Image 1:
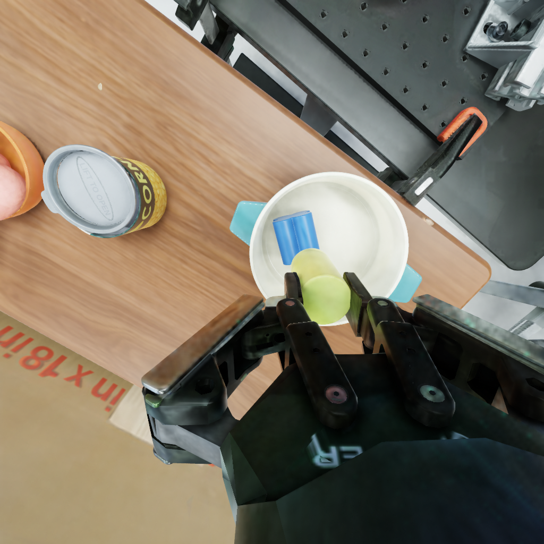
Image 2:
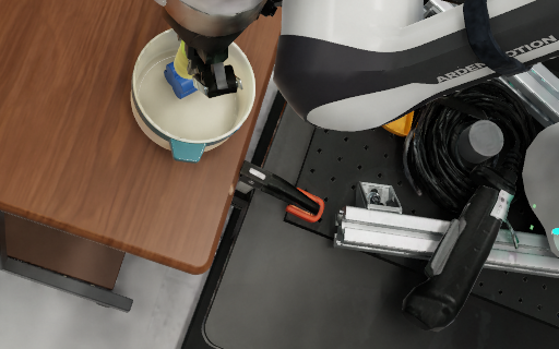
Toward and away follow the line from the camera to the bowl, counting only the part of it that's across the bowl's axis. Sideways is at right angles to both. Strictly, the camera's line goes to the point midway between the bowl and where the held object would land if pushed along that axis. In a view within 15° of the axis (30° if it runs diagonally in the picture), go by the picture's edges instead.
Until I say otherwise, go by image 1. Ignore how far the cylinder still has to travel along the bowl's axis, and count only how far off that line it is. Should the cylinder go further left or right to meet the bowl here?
right
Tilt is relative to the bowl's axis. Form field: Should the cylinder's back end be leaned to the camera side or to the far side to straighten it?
The back end should be leaned 2.8° to the camera side.
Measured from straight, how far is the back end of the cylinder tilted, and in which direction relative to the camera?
2.8°, away from the camera
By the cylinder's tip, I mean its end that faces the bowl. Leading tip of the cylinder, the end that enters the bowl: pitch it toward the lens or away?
Away
